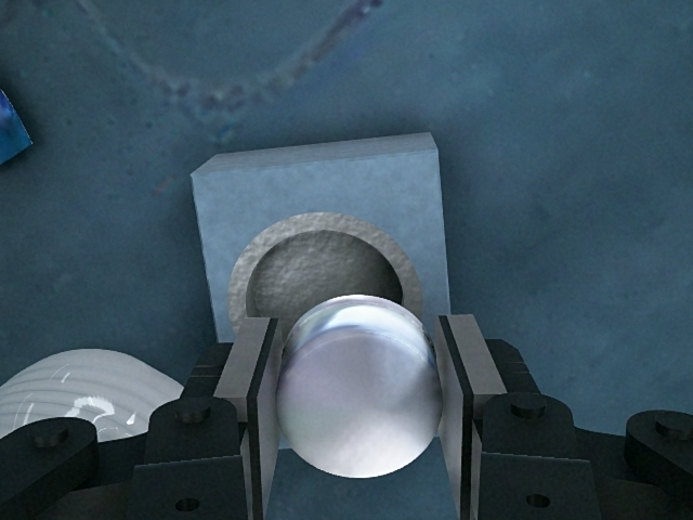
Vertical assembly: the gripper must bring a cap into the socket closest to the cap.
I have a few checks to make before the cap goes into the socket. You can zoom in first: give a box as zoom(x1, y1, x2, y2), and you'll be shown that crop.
zoom(150, 100, 570, 520)
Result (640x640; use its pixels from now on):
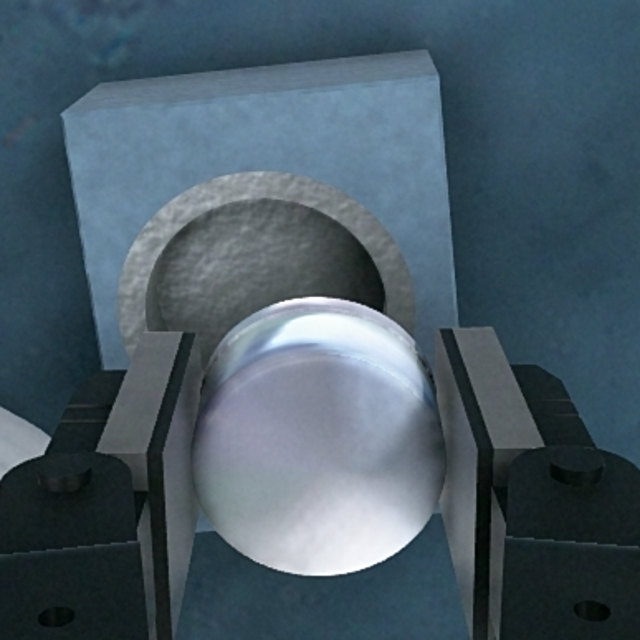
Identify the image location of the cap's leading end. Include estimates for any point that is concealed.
(318, 399)
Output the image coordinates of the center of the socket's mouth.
(265, 313)
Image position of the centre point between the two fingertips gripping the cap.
(318, 422)
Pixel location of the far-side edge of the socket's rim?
(251, 423)
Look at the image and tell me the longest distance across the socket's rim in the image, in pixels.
242 px
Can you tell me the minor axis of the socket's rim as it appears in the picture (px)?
222 px
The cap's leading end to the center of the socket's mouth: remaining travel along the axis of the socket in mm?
22.2 mm
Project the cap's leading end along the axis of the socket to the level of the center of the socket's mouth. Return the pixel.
(322, 340)
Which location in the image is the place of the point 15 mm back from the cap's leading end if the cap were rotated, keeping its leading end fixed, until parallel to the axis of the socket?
(315, 449)
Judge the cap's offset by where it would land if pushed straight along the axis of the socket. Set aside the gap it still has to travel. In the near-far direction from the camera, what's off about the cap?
It's too far from the camera.
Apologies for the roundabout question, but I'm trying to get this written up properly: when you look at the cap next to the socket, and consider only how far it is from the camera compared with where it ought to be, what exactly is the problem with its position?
It's too far from the camera
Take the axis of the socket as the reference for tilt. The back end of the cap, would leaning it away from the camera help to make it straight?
No
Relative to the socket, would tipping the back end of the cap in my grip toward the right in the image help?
No
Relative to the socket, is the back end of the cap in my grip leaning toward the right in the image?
Yes
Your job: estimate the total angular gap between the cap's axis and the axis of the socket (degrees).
2°
